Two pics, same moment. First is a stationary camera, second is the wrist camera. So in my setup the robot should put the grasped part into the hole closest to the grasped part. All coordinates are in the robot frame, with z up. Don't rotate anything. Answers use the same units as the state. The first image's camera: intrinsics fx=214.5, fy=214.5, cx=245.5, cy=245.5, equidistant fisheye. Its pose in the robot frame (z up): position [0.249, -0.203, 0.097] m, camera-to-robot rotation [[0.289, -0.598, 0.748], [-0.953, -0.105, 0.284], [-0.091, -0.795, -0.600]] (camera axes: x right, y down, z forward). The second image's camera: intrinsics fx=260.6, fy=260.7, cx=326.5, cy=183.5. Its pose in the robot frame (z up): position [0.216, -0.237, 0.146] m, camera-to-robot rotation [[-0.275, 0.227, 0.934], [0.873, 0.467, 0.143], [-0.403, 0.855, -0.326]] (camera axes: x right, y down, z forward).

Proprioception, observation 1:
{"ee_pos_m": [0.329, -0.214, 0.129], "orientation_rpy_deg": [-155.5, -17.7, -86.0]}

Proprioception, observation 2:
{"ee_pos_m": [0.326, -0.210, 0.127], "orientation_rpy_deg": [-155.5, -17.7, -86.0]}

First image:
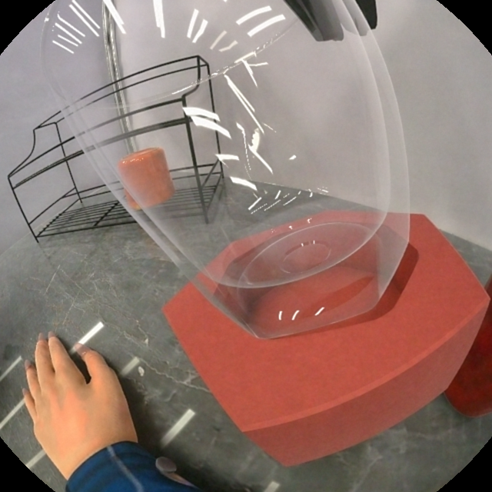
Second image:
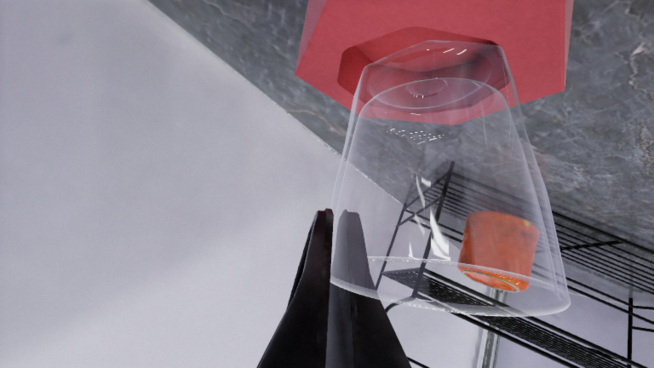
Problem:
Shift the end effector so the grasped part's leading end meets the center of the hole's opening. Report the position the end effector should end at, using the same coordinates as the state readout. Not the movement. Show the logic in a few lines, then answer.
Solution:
Now at [0.326, -0.210, 0.127]
Move by [0.009, -0.002, -0.007]
x: 0.326 + 0.009 = 0.335
y: -0.210 - 0.002 = -0.212
z: 0.127 - 0.007 = 0.120
Answer: [0.335, -0.212, 0.120]

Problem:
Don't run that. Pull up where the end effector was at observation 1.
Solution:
[0.329, -0.214, 0.129]

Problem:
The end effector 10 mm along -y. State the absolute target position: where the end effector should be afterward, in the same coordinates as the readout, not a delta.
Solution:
[0.326, -0.220, 0.127]
